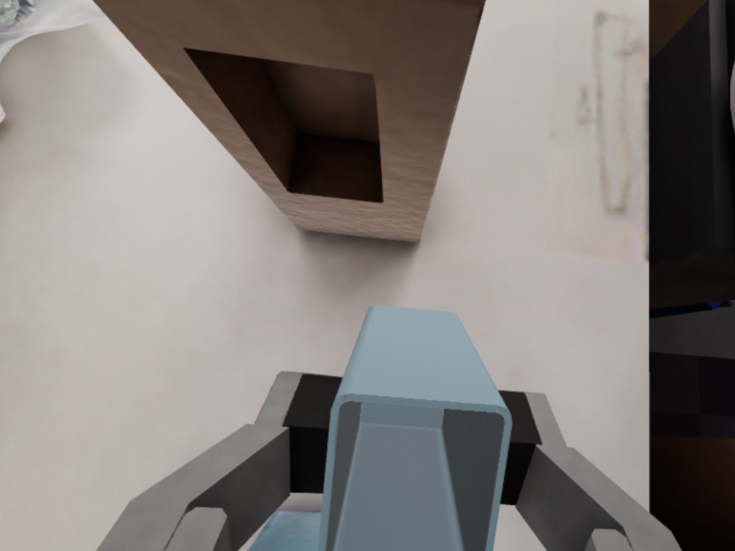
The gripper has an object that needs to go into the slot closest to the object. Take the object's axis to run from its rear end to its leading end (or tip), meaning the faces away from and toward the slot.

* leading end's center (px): (418, 338)
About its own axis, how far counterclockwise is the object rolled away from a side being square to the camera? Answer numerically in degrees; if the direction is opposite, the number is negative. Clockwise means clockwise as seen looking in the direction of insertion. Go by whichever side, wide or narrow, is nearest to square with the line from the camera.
-4
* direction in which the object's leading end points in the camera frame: [0.12, -0.98, -0.13]
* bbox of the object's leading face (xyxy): [335, 303, 512, 406]
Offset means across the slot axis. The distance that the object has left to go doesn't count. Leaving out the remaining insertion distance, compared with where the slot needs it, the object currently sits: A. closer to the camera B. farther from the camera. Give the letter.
B
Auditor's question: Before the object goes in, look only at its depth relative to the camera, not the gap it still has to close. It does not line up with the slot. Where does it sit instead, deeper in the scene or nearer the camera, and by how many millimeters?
Deeper in the scene, 1.1 mm
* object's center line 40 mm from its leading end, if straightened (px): (401, 515)
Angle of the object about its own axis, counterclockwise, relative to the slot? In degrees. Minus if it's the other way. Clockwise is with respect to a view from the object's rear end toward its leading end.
-1
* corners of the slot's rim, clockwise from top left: (182, 47), (374, 74), (384, 203), (288, 192)
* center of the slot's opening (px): (317, 152)
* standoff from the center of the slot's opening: 42.9 mm
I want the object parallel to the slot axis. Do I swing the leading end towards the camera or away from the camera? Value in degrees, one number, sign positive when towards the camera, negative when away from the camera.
-17
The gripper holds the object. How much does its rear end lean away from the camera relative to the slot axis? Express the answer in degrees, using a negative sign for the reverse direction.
17
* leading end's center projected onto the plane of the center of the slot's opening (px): (433, 172)
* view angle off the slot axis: 67°
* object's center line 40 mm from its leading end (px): (400, 489)
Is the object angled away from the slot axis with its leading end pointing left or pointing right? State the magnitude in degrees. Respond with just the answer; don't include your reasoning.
left, 1°
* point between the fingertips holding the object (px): (412, 400)
